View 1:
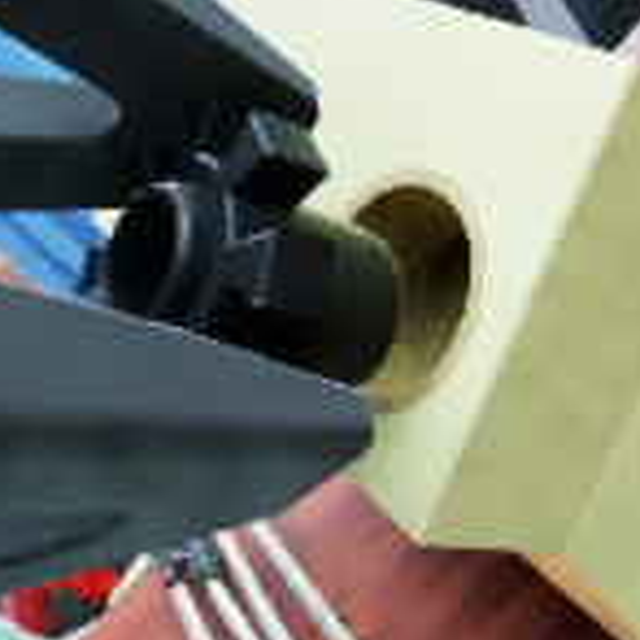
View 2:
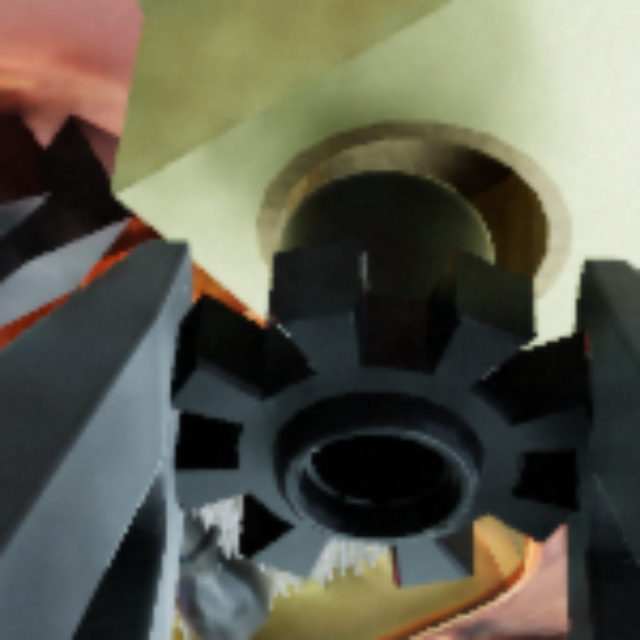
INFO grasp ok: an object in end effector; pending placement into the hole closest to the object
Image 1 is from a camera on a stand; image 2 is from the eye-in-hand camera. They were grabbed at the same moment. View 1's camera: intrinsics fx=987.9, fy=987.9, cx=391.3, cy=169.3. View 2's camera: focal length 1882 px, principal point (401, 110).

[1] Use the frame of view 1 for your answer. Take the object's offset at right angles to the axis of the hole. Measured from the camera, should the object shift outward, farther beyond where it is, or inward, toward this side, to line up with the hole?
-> Inward

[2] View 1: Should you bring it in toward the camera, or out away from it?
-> In toward the camera

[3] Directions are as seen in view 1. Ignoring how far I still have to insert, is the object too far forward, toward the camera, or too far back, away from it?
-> It's too far back.

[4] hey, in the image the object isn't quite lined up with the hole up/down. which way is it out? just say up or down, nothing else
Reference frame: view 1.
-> down

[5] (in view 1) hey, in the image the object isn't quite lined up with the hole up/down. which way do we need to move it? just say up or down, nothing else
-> up
